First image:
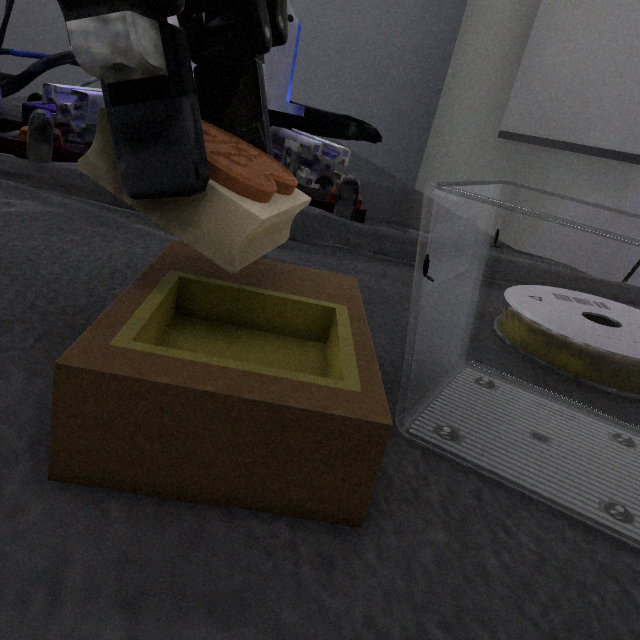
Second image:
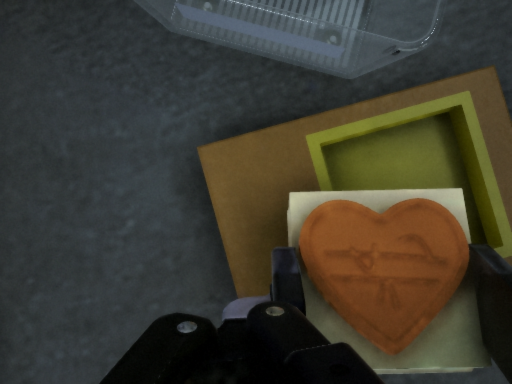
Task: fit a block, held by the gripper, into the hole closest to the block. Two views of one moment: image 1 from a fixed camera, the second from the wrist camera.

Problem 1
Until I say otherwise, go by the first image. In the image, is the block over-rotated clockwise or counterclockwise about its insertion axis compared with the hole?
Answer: clockwise
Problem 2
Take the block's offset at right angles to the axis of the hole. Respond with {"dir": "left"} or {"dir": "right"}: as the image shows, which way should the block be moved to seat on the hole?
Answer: {"dir": "right"}
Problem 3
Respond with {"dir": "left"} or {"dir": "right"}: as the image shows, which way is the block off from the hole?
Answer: {"dir": "left"}
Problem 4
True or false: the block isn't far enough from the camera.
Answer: False
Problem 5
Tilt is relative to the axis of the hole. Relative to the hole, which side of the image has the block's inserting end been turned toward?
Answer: Left
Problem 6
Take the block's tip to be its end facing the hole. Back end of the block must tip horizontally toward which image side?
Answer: Left
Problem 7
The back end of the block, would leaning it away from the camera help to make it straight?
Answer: Yes
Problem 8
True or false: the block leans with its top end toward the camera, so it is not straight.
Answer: True
